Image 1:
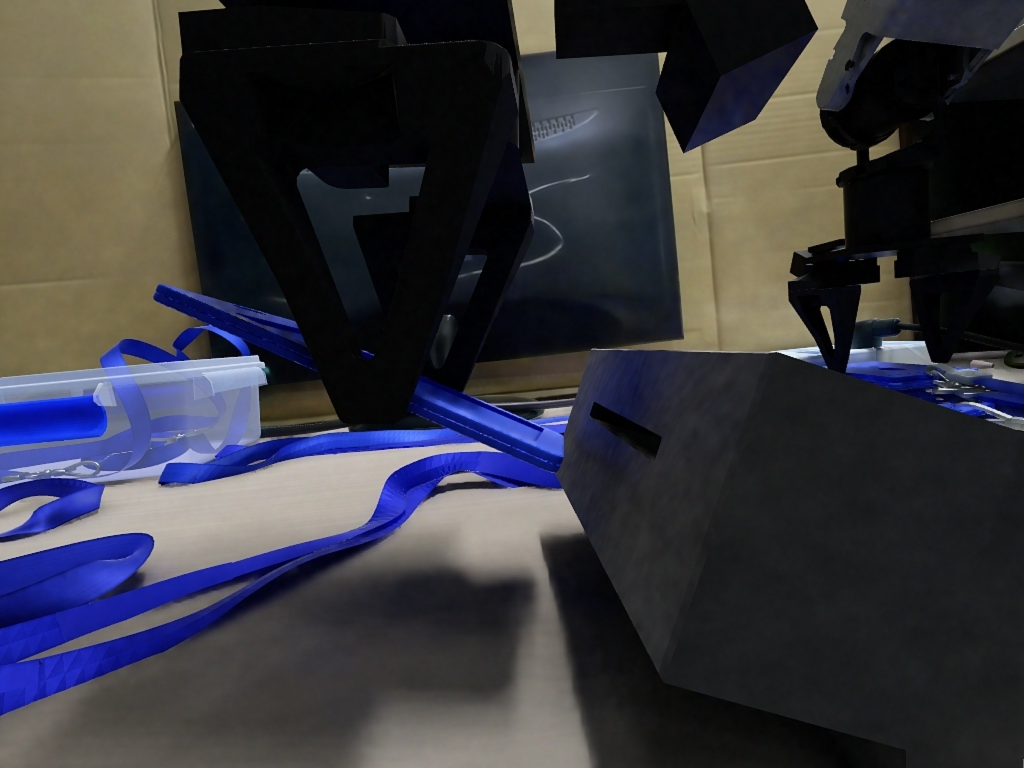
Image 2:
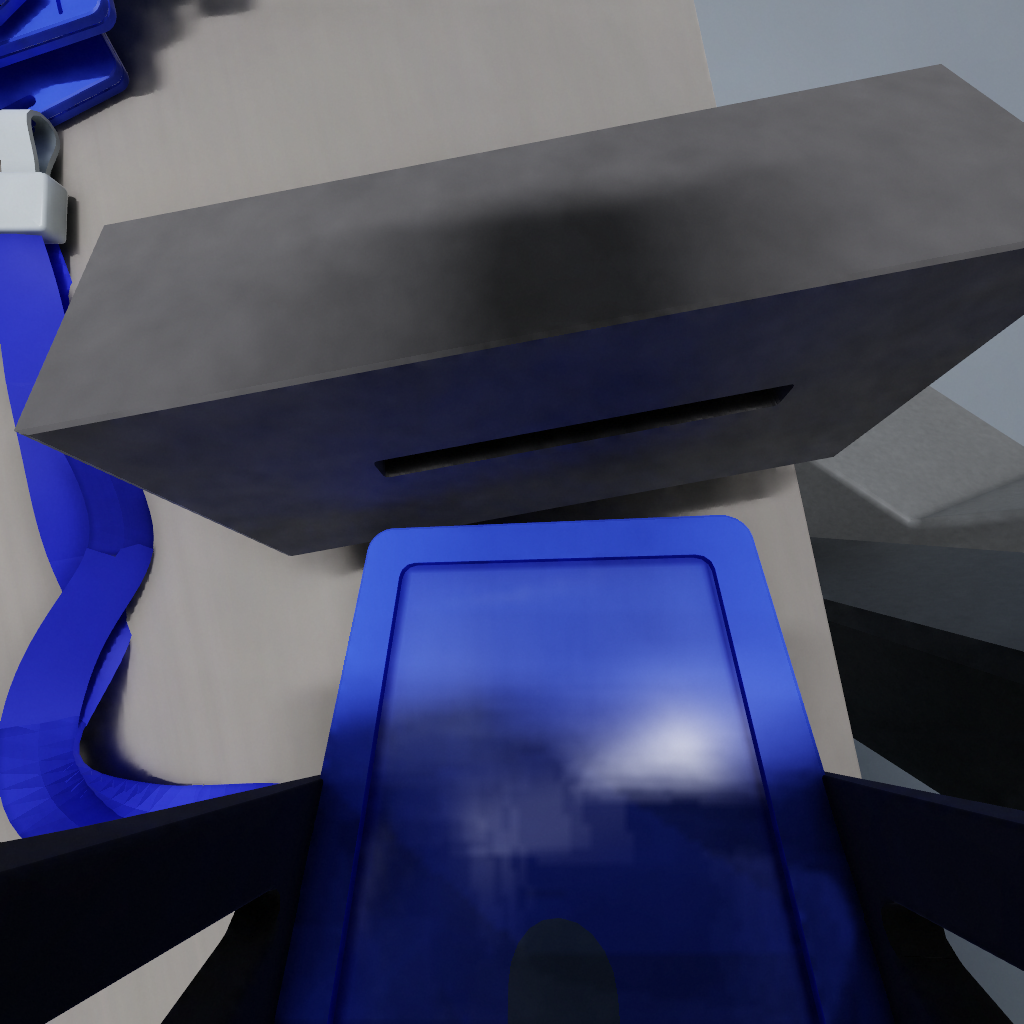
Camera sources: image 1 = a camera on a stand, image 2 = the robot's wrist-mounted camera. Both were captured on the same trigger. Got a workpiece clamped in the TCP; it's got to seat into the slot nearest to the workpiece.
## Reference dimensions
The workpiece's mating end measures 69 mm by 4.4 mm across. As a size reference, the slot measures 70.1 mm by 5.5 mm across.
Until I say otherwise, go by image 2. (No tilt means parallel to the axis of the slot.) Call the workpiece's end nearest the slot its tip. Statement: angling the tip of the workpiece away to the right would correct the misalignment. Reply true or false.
false
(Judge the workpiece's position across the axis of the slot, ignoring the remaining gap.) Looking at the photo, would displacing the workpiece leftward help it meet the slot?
No
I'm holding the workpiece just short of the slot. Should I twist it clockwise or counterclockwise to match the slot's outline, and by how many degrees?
Clockwise, 2.4 degrees.
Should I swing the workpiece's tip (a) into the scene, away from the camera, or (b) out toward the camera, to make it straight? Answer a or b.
b
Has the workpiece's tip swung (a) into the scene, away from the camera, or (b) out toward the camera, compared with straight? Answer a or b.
a
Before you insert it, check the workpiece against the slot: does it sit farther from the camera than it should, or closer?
Farther
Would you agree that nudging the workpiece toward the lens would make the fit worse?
No
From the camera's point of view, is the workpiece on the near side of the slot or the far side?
The far side.
